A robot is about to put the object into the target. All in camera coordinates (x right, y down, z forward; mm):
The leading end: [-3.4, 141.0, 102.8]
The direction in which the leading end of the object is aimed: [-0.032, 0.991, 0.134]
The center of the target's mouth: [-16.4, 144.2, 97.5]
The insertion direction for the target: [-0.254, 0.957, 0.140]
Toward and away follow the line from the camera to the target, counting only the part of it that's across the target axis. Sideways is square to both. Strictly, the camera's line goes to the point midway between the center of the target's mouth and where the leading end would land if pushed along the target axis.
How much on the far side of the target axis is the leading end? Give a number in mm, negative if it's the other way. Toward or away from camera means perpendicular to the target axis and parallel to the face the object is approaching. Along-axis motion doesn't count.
9.5
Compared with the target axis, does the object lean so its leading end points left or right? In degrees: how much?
12° right
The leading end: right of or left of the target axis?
Right
